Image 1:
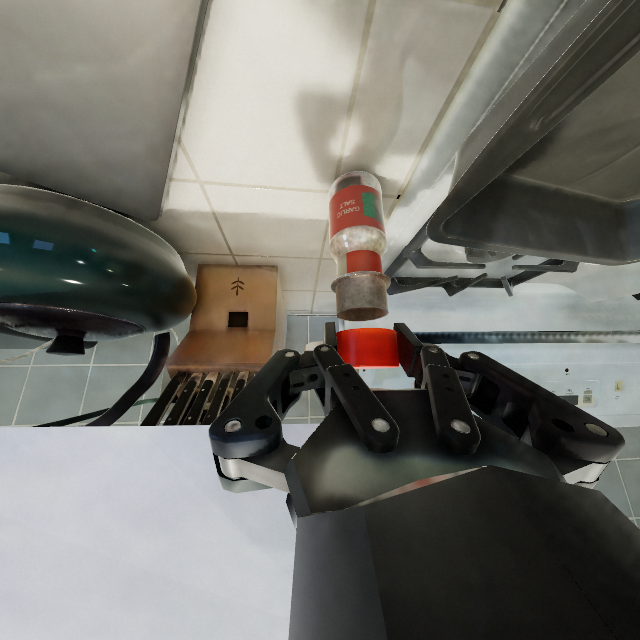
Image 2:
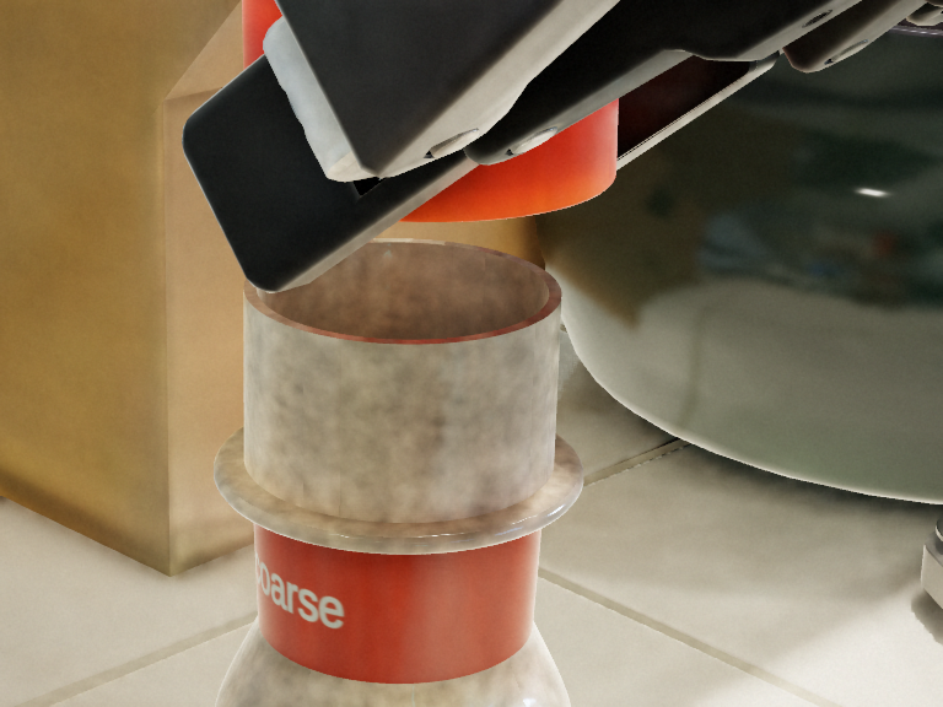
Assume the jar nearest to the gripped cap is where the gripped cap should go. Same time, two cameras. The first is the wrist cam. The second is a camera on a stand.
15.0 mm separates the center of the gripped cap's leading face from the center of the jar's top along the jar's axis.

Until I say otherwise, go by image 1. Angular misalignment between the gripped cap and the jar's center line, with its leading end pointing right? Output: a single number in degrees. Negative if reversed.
1.0
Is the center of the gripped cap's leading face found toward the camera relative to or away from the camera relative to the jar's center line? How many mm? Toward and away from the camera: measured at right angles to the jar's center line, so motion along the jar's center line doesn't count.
3.8 mm toward
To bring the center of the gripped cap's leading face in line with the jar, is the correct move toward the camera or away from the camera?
away
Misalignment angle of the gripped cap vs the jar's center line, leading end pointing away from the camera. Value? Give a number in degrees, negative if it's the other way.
-1.9
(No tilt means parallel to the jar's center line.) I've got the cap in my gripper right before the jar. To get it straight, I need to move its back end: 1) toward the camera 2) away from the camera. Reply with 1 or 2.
1
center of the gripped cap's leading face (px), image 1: [364, 333]
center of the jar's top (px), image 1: [362, 314]
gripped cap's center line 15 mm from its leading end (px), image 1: [365, 355]
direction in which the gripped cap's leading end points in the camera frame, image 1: [-0.01, -0.97, 0.24]
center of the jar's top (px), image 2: [403, 288]
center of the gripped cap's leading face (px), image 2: [431, 172]
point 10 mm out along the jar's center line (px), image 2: [404, 207]
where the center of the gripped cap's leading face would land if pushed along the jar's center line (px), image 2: [427, 295]
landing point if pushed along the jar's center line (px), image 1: [363, 313]
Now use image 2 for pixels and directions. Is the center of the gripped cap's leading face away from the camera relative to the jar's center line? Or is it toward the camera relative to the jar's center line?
toward
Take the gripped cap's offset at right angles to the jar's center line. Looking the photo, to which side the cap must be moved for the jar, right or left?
Left
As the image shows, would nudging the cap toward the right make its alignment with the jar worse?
Yes
